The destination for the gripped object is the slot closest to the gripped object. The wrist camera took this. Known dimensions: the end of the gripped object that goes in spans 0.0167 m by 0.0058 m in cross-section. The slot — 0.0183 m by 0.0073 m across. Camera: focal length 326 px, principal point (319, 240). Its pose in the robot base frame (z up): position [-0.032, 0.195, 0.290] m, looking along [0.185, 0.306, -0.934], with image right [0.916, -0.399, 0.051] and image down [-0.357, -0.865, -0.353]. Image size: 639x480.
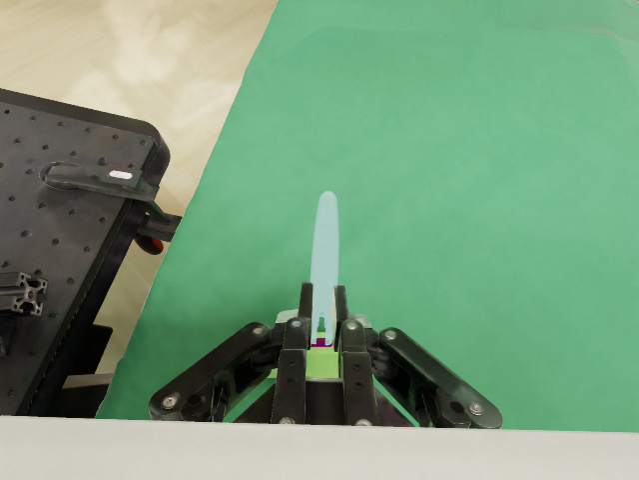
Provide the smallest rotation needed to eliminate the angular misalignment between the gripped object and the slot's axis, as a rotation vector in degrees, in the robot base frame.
[8, -4, 0]

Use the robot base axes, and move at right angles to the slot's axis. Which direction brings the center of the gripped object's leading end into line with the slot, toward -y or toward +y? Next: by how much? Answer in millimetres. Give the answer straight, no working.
+y, 4.9 mm

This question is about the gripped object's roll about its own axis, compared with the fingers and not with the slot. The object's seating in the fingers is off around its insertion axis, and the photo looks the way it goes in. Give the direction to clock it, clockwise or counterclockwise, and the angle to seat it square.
counterclockwise, 4°

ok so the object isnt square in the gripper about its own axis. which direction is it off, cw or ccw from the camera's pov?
cw

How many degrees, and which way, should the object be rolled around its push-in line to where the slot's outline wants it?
6° counterclockwise.

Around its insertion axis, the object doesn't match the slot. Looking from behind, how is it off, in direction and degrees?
Clockwise by 6°

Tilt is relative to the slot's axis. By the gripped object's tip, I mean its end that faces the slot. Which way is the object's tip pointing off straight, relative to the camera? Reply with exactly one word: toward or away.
toward

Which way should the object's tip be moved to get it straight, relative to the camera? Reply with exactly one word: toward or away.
away

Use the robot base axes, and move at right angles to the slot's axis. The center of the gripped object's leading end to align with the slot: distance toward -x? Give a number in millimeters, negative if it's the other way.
-2.3

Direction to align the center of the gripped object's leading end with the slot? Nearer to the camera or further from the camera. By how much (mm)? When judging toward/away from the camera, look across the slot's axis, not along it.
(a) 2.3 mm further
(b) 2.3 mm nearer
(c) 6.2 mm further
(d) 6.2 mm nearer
c

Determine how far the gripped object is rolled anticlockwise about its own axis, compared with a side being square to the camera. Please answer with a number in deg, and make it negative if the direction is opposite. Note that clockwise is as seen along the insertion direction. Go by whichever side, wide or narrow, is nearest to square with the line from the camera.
-2

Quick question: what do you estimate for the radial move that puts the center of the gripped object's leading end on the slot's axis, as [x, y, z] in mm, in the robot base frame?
[2.3, 4.9, -3.0]

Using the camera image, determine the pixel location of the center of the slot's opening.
(320, 342)

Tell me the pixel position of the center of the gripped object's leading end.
(320, 341)

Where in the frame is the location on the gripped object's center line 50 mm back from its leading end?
(323, 286)

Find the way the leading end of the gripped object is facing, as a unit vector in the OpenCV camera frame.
[-0.03, 0.85, 0.52]

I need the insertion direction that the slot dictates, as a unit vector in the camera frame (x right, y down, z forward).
[-0.03, 0.76, 0.65]

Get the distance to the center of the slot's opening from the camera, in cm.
25.4 cm

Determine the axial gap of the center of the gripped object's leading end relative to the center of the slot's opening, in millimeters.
11.1 mm

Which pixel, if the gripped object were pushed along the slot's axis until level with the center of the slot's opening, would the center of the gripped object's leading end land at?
(320, 349)

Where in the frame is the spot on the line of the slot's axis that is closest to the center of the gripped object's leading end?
(320, 333)

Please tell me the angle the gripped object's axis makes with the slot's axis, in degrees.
9 deg
